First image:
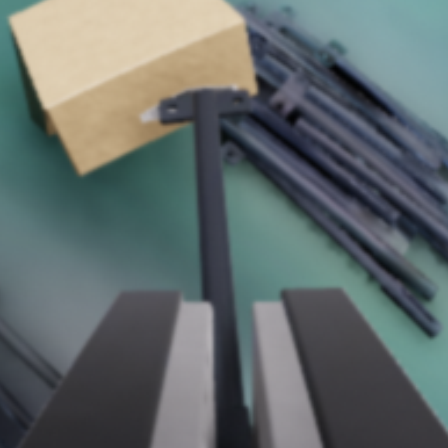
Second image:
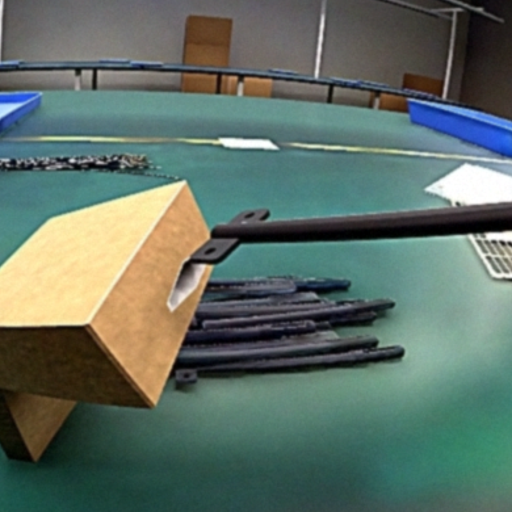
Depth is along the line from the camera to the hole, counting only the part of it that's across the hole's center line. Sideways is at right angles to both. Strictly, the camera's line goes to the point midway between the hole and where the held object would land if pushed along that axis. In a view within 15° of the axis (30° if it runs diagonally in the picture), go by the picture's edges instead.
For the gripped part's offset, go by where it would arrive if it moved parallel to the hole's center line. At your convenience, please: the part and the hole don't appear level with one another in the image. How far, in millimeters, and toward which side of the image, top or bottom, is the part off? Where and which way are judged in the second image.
Toward the top, 7 mm

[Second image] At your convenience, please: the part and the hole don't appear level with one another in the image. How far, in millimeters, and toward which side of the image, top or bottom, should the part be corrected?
Toward the bottom, 7 mm

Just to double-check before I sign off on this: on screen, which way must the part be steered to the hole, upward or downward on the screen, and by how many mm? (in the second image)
Downward, 7 mm

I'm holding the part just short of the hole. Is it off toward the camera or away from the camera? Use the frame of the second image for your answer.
It's off toward the camera.

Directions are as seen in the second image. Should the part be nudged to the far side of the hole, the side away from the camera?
Yes

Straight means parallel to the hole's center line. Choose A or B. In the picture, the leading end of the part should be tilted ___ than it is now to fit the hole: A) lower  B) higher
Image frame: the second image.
A

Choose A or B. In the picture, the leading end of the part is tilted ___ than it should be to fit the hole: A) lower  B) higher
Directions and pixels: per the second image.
B

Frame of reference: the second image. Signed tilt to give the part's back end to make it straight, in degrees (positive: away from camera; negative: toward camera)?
+20°
